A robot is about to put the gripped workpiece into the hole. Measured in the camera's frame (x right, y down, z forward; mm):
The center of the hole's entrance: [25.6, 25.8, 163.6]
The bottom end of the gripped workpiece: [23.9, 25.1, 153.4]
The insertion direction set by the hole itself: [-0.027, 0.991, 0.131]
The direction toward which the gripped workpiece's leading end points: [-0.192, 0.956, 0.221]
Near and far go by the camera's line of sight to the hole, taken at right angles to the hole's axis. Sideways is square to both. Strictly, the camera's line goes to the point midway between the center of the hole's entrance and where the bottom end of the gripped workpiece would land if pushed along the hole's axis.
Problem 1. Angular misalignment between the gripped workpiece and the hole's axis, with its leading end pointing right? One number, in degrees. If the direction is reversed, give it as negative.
-10.3
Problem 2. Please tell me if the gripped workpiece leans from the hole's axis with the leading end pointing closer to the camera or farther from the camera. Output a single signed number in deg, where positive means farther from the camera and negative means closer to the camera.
+3.8
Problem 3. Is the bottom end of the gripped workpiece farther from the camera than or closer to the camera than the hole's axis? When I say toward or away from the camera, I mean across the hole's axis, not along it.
Closer
